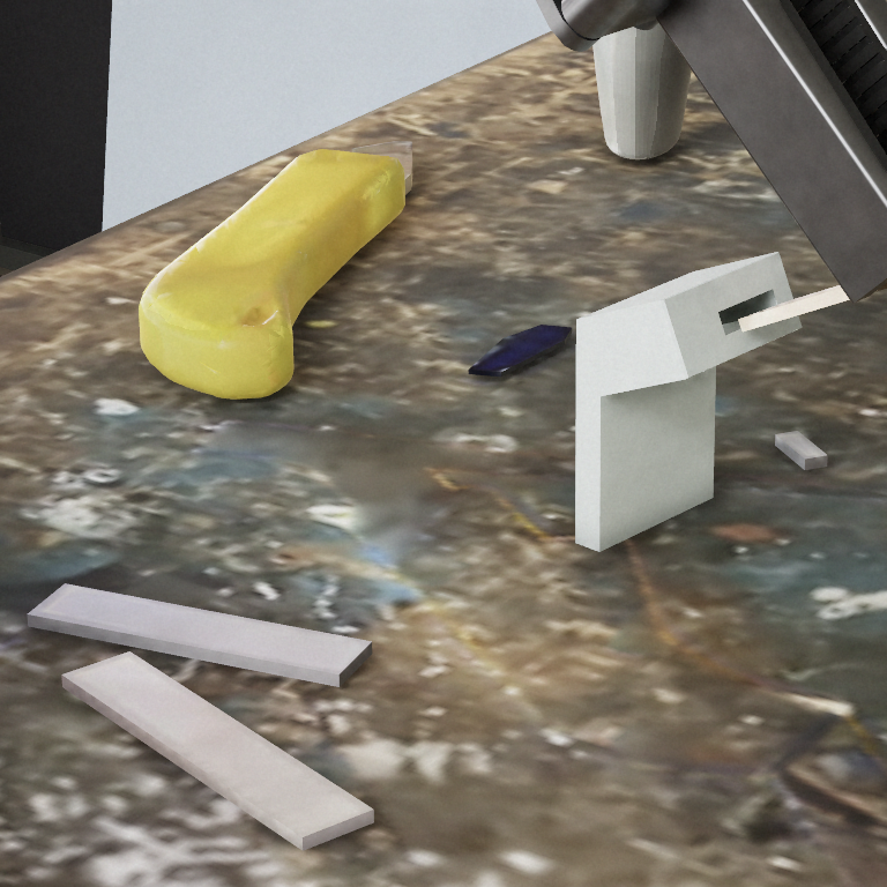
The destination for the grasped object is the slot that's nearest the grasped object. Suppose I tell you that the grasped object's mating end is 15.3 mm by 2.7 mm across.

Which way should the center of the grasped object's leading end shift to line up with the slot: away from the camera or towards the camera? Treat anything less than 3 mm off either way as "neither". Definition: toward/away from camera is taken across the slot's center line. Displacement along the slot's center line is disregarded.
neither
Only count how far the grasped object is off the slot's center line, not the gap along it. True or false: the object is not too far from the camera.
False
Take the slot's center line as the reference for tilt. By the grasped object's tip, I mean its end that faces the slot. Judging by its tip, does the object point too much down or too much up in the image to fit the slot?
down
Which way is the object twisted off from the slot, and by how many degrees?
Clockwise, 2.0°
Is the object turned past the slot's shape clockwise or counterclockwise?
clockwise
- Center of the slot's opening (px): (749, 312)
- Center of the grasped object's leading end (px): (763, 316)
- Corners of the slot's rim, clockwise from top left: (718, 312), (772, 288), (779, 311), (725, 335)
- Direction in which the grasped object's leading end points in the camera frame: [-0.64, 0.19, 0.74]
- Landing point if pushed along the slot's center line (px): (757, 318)
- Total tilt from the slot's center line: 3.5 degrees
